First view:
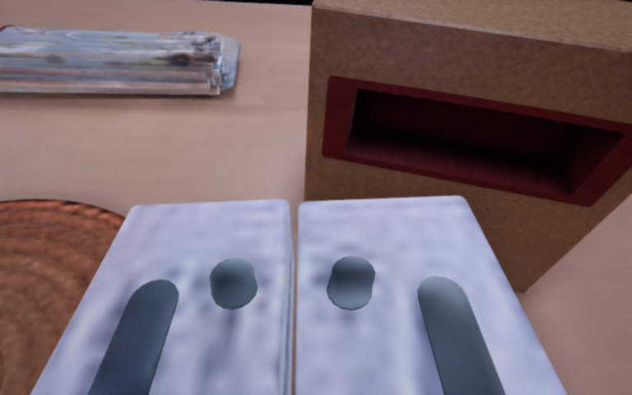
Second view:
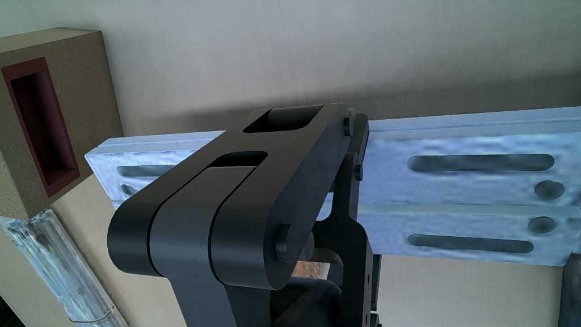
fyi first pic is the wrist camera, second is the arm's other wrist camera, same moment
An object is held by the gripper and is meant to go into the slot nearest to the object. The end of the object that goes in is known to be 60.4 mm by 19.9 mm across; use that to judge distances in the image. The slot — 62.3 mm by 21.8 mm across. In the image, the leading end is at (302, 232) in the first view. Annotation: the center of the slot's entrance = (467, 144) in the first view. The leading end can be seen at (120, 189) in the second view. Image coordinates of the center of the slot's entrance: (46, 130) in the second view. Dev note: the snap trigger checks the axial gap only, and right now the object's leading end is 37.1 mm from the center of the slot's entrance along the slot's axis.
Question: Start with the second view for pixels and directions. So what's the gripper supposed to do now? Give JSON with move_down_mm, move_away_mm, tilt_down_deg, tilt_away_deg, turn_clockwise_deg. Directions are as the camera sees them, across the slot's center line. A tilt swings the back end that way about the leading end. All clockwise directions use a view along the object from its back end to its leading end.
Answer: {"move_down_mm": -27.4, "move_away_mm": -21.0, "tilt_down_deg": 8, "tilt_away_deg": 13, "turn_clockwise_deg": 4}
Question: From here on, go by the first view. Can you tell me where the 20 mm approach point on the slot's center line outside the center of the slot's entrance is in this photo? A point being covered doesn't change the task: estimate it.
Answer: (474, 200)
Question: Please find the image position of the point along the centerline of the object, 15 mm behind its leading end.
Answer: (302, 298)
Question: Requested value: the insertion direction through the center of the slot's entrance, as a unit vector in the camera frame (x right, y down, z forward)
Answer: [0.22, -0.71, 0.66]
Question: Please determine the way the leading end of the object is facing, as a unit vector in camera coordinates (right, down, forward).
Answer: [-0.03, -0.67, 0.74]
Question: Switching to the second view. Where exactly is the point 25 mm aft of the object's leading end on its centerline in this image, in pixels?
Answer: (153, 190)
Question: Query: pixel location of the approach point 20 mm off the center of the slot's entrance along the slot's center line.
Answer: (78, 134)
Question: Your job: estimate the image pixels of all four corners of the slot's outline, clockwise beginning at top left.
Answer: (8, 80), (45, 69), (75, 168), (47, 187)
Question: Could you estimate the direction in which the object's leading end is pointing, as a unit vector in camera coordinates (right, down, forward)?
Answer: [-0.94, 0.03, 0.35]
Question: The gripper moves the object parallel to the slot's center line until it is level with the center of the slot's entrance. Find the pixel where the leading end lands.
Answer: (65, 180)
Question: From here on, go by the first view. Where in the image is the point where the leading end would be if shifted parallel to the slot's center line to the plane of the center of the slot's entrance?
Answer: (336, 126)
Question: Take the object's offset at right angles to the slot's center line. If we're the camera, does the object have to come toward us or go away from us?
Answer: away from us
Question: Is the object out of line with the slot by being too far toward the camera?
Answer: Yes
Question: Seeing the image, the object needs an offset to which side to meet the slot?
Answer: The right
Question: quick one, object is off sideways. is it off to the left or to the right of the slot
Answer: to the left
